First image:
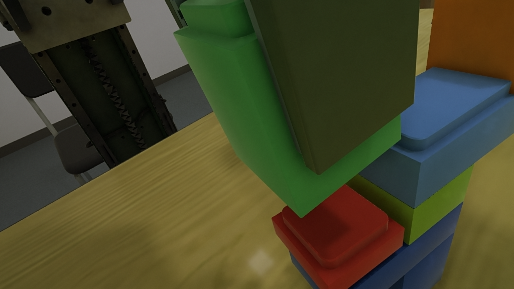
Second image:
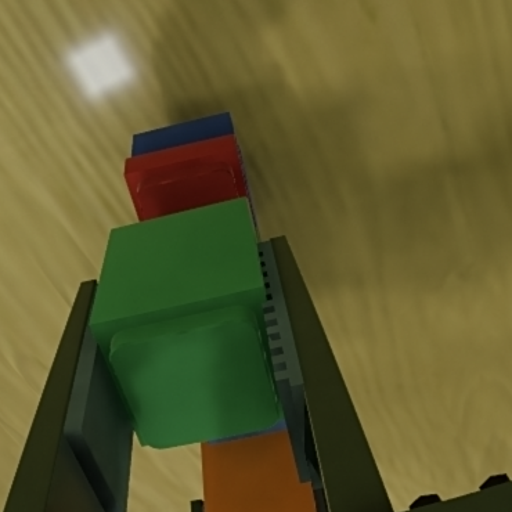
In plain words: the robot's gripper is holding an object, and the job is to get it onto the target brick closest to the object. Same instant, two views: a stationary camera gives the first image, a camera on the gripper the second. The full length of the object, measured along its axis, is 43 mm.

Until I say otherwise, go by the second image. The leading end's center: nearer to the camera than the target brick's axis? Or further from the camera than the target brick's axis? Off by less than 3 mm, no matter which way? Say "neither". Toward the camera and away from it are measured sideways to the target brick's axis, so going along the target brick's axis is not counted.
nearer

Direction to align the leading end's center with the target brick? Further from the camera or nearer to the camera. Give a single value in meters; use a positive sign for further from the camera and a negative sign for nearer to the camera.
0.0048

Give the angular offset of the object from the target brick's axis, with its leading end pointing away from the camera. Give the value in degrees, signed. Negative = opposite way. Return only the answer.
7.5

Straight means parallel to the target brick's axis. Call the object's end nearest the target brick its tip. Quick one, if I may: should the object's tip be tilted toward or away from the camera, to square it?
Toward

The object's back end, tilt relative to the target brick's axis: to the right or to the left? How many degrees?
left, 1.3 deg

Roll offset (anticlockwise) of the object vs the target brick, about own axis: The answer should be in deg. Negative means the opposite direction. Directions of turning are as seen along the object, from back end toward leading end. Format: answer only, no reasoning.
1.3
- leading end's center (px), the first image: (309, 148)
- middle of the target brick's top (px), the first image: (331, 213)
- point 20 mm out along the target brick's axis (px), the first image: (327, 169)
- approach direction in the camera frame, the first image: [0.22, 0.80, 0.56]
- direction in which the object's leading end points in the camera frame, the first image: [0.33, 0.74, 0.59]
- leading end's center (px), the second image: (195, 271)
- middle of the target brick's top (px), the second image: (193, 218)
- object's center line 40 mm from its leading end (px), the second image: (197, 379)
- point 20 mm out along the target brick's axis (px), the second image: (196, 261)
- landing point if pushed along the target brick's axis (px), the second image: (191, 204)
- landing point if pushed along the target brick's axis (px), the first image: (319, 219)
